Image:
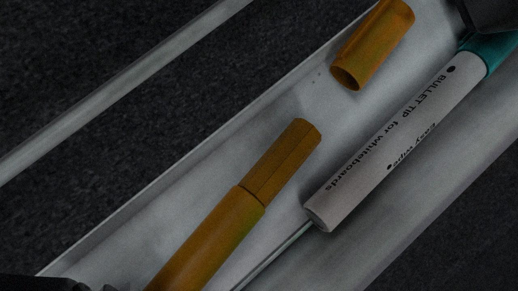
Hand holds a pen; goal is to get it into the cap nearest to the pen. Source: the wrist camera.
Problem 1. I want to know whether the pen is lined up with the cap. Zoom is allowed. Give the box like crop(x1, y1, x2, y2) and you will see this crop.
crop(200, 30, 410, 240)
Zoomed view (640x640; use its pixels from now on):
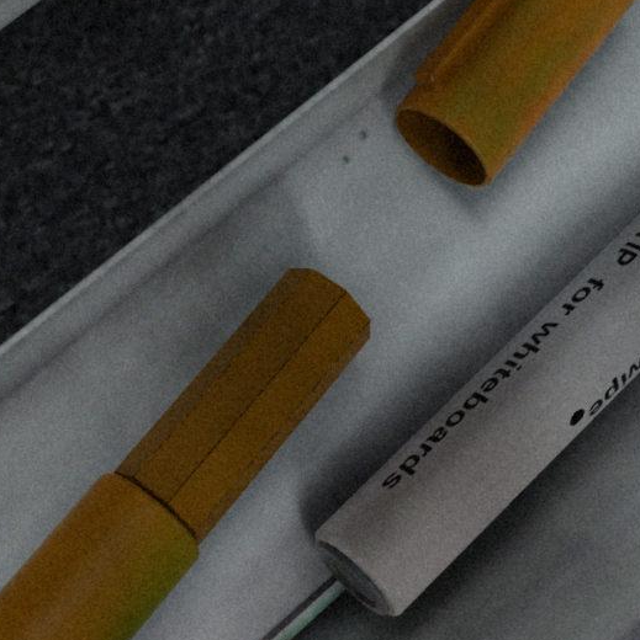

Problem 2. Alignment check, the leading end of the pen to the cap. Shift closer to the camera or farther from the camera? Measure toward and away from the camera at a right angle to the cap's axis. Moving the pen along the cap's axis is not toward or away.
farther

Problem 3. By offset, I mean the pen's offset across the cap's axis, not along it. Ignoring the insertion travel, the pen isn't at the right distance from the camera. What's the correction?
Move it farther from the camera.

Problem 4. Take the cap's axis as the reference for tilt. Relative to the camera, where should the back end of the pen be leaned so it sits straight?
Away from the camera

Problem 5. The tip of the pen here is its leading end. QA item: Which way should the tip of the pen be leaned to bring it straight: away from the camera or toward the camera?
The tip should be leaned 8.8° toward the camera.

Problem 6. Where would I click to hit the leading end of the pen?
[329, 303]

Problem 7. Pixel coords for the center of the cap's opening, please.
[440, 148]

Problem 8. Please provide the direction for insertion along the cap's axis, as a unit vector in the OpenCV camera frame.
[0.64, -0.75, 0.14]

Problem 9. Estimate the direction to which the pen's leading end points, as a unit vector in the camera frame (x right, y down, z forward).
[0.63, -0.72, 0.29]

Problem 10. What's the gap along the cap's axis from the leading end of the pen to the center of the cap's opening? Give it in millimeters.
27 mm

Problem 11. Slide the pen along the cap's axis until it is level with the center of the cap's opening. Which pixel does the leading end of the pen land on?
[458, 150]

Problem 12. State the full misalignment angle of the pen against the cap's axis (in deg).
8.8
